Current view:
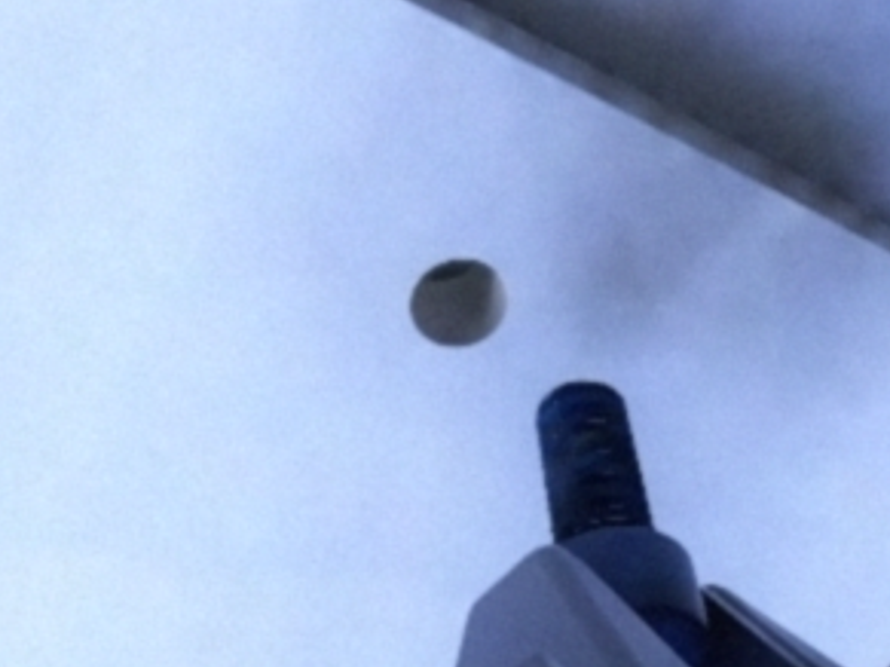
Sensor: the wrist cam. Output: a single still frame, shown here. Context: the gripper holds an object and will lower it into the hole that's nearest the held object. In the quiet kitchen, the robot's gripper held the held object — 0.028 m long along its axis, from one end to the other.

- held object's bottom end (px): (579, 411)
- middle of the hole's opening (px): (460, 304)
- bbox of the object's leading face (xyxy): [535, 376, 624, 444]
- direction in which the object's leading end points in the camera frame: [-0.02, -0.46, 0.89]
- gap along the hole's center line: 9.9 mm
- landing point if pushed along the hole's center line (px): (557, 355)
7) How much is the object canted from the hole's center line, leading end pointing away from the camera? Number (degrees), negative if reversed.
-6
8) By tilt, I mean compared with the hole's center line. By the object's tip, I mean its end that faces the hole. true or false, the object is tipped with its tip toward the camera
true
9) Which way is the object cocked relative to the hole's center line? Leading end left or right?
right
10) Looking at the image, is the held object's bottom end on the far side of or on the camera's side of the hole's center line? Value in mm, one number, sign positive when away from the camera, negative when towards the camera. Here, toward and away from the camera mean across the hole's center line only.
8.9
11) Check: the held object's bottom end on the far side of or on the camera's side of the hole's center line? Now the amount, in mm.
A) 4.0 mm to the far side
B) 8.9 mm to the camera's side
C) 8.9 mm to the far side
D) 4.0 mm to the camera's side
C
